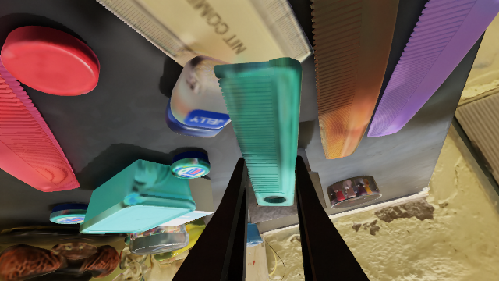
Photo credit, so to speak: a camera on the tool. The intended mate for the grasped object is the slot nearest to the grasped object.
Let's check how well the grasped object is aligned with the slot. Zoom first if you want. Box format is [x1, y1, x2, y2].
[180, 101, 360, 281]
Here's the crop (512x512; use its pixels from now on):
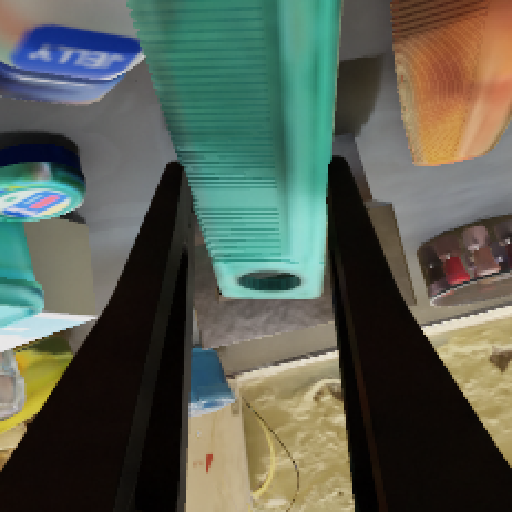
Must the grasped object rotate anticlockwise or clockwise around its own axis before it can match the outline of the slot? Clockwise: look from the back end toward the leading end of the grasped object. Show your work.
Across its leading end, its midline runs from (224, 292) to (320, 293)
Matched to the slot, that would run from (225, 302) to (319, 283)
So it's rolled about 12° clockwise
Answer: Anticlockwise
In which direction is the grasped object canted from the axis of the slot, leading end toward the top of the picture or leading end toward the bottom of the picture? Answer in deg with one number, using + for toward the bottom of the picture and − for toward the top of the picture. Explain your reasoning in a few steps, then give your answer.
Leading end at (272, 293)
50 mm back along its center line: (262, 226)
If it were straight, that would be at (279, 330)
The difference has a component of 100.3 px toward the top of the picture
At about 4.6 px/mm, that's 100.3 / 4.6 = 21.8 mm
Its back end leans asin(21.8 / 50) = 26° that way, so its leading end points toward the bottom of the picture
Answer: 26
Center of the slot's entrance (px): (261, 286)
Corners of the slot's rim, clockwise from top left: (213, 288), (307, 268), (310, 283), (216, 303)
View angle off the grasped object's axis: 17 degrees
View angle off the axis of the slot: 8 degrees
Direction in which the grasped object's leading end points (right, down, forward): [0.14, 0.52, 0.84]
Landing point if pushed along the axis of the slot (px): (270, 284)
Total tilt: 26 degrees
